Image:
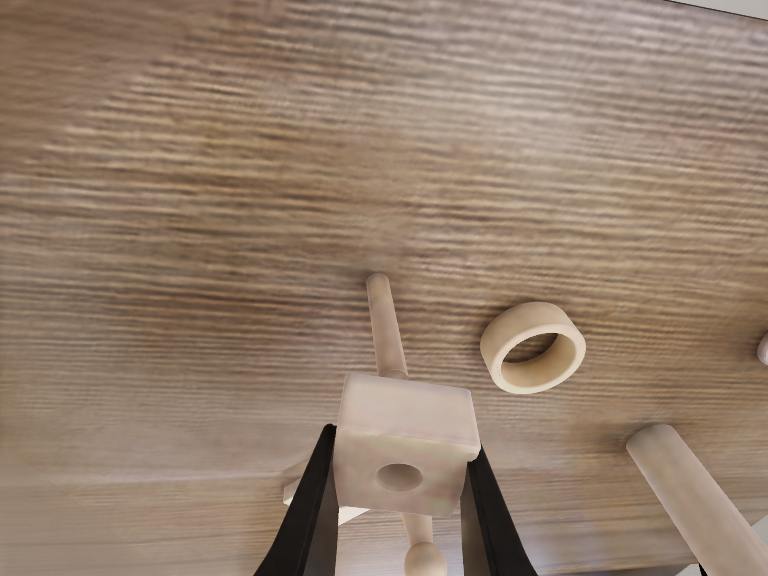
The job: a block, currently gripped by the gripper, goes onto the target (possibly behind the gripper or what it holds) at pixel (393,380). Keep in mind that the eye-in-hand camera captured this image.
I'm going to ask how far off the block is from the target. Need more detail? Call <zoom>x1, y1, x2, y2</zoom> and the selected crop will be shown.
<zoom>310, 320, 500, 510</zoom>
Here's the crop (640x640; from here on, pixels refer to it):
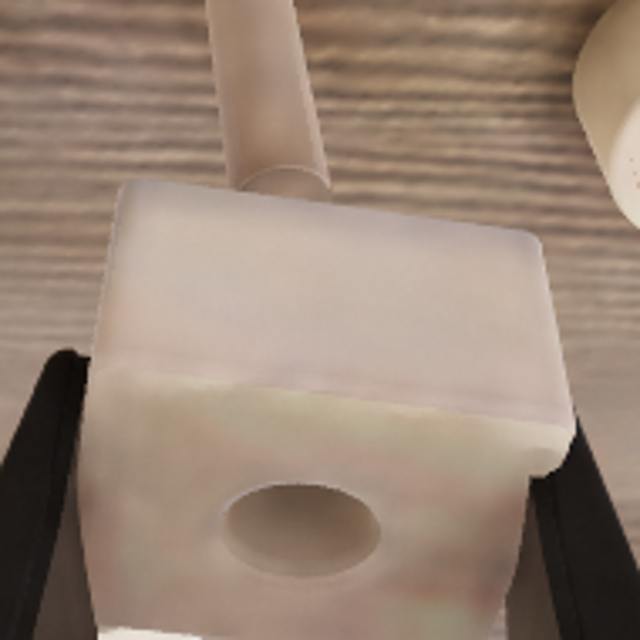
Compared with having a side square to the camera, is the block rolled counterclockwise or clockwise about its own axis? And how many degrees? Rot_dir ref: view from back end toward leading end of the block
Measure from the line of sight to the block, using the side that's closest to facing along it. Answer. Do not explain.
clockwise, 9°
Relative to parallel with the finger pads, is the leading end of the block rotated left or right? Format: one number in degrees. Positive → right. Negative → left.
-1
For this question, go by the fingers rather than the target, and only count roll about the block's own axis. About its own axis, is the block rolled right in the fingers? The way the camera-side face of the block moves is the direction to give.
yes
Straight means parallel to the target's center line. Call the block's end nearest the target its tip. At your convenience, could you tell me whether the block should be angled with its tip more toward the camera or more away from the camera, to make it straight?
Toward
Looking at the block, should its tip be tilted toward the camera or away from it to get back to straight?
toward
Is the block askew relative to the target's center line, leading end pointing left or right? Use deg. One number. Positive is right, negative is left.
8
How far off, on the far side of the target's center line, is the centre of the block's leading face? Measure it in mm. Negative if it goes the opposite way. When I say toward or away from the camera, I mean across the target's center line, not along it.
-2.1
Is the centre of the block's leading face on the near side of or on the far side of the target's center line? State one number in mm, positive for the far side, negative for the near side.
-2.1
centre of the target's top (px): (282, 204)
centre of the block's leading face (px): (302, 336)
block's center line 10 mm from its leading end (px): (302, 455)
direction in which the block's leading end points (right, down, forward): [0.04, -0.54, 0.84]
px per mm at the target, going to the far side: 8.0
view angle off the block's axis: 51°
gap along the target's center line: 14.7 mm
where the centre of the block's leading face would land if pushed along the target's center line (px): (278, 188)
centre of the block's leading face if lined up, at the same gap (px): (307, 352)
